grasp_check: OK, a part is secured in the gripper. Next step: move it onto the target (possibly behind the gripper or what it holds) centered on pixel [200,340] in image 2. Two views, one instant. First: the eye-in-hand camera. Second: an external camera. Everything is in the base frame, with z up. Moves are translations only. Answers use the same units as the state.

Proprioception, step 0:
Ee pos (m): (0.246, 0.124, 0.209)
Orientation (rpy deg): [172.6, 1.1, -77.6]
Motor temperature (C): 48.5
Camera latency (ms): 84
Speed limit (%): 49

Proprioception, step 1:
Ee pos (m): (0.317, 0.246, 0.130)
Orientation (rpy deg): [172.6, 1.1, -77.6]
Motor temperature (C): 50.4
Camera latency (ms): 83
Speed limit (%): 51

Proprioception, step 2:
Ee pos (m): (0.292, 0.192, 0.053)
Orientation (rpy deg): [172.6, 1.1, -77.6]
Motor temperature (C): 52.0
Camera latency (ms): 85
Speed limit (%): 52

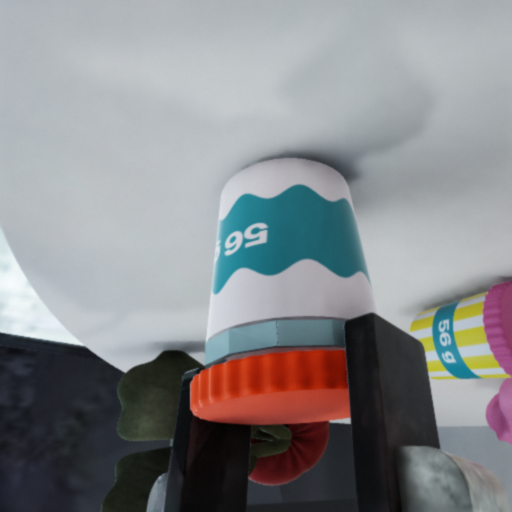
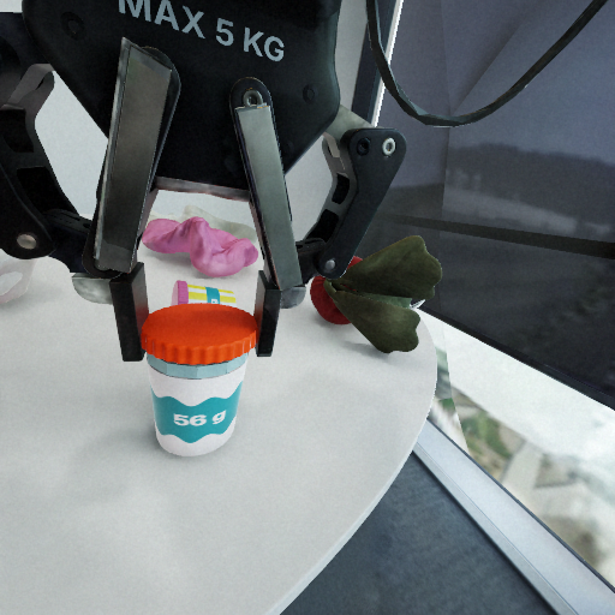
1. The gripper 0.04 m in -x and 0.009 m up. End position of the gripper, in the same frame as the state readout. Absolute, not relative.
(0.252, 0.192, 0.062)
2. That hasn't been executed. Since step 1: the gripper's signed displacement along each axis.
(-0.025, -0.054, -0.077)
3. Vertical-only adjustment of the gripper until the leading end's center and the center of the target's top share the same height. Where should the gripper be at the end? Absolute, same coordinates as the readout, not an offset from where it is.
(0.292, 0.192, 0.051)
